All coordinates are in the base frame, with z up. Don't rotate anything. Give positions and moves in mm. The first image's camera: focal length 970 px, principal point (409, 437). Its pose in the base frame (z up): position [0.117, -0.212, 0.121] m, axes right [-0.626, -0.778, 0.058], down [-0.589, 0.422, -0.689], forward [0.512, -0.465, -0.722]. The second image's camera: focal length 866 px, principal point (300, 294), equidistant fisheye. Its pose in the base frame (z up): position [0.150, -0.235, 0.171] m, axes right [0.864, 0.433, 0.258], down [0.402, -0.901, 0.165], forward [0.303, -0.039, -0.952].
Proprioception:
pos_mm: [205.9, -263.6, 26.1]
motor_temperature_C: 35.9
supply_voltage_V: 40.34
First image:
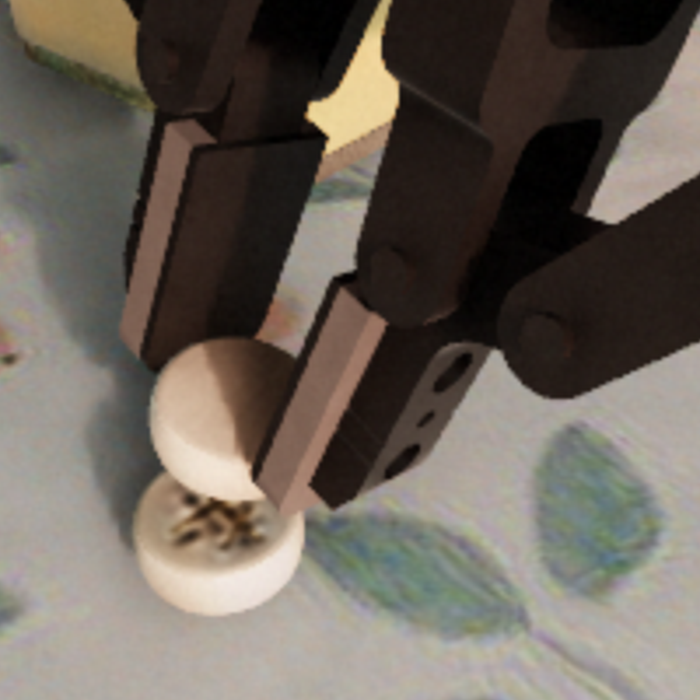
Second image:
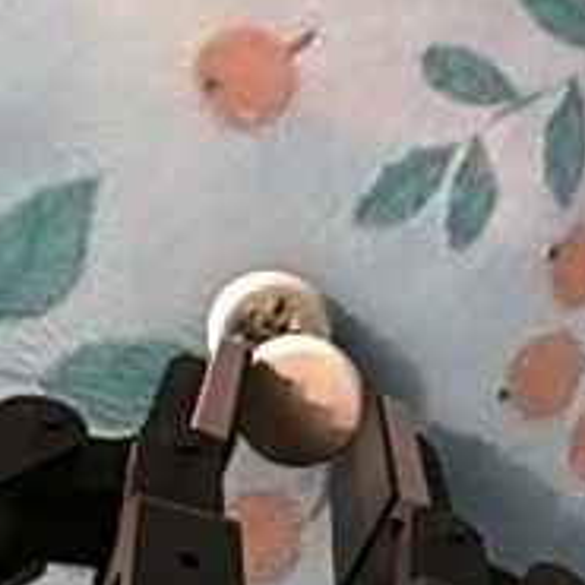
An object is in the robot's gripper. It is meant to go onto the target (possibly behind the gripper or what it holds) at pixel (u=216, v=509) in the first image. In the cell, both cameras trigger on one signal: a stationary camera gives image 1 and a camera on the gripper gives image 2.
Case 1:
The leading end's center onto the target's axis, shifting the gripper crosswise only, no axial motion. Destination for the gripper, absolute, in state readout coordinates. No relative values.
[198.7, -255.8, 26.1]
